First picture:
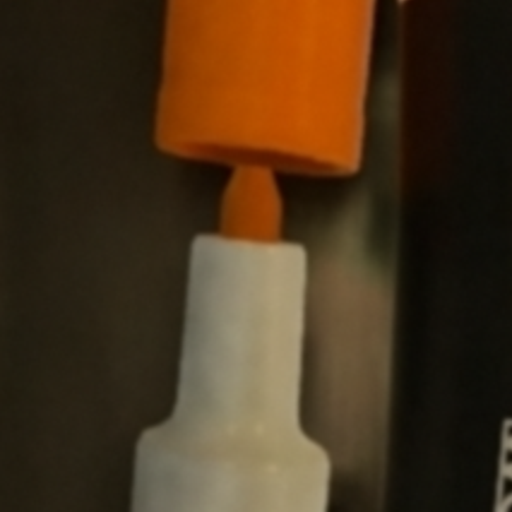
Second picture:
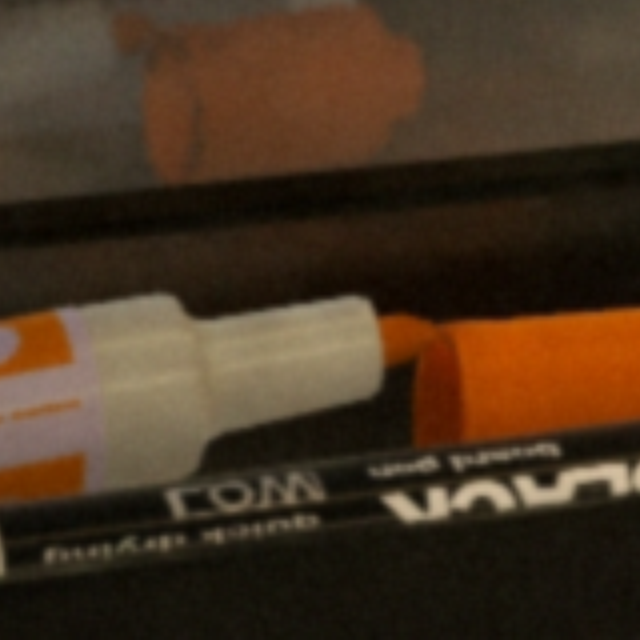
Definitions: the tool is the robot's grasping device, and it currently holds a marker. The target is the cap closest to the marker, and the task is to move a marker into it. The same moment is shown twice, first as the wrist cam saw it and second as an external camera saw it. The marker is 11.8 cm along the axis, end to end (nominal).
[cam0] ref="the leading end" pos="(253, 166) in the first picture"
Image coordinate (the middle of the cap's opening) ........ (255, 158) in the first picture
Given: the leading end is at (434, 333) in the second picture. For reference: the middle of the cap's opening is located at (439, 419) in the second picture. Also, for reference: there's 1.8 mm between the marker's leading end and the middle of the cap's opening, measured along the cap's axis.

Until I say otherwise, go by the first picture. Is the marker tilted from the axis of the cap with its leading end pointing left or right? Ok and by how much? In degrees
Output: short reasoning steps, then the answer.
Leading end at (253, 166)
20 mm back along its center line: (239, 396)
If it were straight, that would be at (229, 398)
The difference has a component of 9.9 px right
At about 11.92 px/mm, that's 9.9 / 11.92 = 0.8 mm
Its tail end leans asin(0.8 / 20) = 2° that way, so its leading end points left
Answer: 2 degrees left
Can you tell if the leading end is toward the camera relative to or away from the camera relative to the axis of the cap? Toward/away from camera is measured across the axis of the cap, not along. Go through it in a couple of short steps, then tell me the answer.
The first picture: leading end at (253, 166), cap at (255, 158)
The second picture: leading end at (434, 333), cap at (439, 419)
Let g be the gap along the axis, d the offset away from the first picture's camera, and s the offset to the right in the first picture
s ≈ -0.1 mm
In the first picture it looks 0.7 mm out along the axis: 0.99 g + 0.11 d = 0.7
In the second picture it looks -8.0 mm across the axis (down is positive): 0.85 d + 0.52 s = -8.0
Solving: g = 1.7 mm, d = -9.4 mm
Answer: Toward
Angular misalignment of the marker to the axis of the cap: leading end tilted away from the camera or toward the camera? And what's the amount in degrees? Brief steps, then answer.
If it were straight, the marker would be seen about 84° from end-on
It's seen about 90° from end-on
Its tail end leans 90 - 84 = 6° away from the camera, so its leading end points toward the camera
Answer: 6 degrees toward
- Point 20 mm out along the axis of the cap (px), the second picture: (234, 424)
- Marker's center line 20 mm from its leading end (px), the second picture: (228, 362)
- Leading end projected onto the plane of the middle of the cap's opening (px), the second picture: (452, 332)
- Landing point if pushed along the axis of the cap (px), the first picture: (255, 145)
